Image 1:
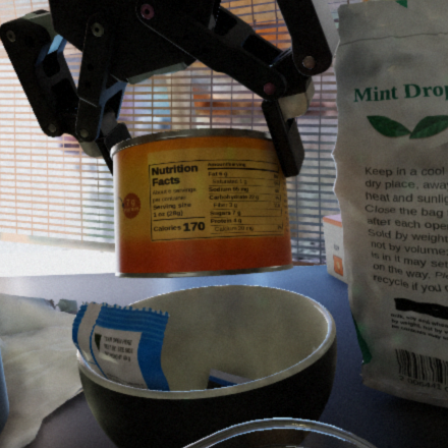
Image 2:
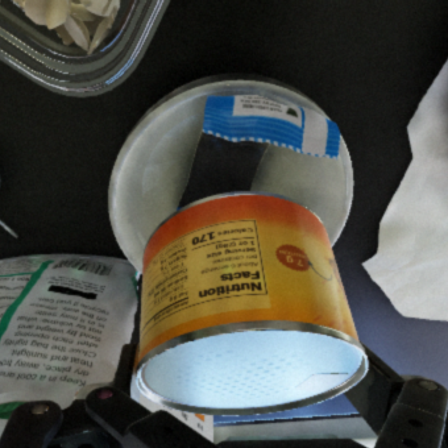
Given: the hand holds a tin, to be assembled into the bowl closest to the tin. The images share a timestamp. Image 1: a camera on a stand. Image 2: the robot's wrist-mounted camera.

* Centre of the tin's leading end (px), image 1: (204, 271)
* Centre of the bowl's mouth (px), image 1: (204, 325)
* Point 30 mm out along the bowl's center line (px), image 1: (197, 262)
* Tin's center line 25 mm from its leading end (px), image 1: (201, 219)
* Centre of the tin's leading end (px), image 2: (233, 262)
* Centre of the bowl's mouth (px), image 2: (226, 217)
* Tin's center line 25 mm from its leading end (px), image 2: (238, 308)
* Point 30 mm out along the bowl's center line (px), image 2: (229, 254)
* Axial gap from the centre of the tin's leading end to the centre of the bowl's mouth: 22 mm
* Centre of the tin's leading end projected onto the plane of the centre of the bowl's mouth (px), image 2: (230, 235)
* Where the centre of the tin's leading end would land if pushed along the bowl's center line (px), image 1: (209, 316)
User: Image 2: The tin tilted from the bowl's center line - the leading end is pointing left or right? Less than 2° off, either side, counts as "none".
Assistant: none
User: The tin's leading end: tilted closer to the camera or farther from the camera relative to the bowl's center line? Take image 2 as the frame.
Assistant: Closer
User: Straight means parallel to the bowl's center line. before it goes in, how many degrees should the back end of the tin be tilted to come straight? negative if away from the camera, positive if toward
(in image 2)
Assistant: +13.8°
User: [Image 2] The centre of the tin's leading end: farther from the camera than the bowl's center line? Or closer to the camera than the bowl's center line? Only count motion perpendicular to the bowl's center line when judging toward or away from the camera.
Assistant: Farther
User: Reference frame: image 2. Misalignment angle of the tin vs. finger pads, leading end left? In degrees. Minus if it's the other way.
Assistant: -1.0
